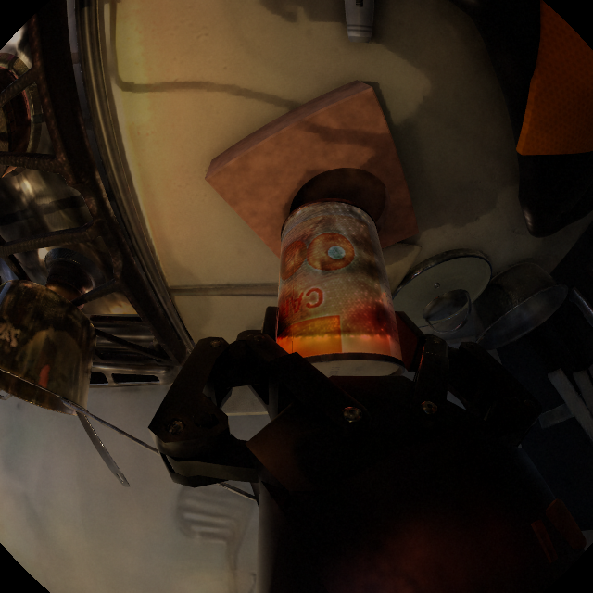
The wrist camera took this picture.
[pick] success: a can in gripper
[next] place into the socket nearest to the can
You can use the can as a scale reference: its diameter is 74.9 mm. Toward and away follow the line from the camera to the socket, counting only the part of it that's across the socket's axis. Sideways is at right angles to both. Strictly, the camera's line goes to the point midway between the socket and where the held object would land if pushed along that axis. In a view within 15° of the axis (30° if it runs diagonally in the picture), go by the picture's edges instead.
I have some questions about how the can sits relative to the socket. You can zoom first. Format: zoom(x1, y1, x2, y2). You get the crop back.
zoom(120, 80, 490, 450)
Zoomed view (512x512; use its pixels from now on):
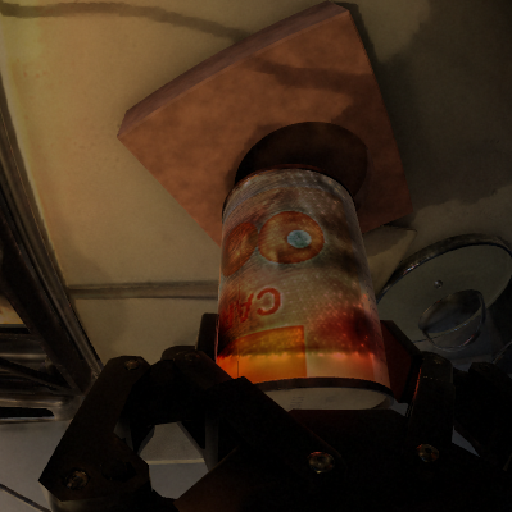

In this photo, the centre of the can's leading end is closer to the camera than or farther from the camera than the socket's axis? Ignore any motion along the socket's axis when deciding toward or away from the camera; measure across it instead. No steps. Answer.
Farther

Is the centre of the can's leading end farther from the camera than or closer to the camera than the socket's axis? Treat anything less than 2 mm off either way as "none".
Farther

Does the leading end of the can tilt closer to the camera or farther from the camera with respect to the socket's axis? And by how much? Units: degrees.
Closer, 2 degrees

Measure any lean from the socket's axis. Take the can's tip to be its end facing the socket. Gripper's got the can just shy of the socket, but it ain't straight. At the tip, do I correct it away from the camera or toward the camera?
Away

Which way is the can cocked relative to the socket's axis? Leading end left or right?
Right

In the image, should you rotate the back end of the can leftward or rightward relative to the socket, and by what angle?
Rightward, 8°

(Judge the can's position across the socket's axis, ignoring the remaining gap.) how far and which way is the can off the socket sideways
14.6 mm left

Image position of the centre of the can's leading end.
(289, 216)

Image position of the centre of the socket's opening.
(306, 185)

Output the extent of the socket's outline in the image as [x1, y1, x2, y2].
[234, 121, 374, 237]

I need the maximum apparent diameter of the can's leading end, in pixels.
134 px

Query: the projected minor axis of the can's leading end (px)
93 px

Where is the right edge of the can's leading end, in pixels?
(355, 202)

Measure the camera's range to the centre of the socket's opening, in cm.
20.6 cm

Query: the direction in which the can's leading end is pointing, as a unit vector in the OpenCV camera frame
[0.01, -0.85, 0.52]

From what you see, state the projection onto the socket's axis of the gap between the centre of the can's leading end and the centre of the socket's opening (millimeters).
8.1 mm

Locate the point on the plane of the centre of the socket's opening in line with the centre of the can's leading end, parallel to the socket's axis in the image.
(286, 207)
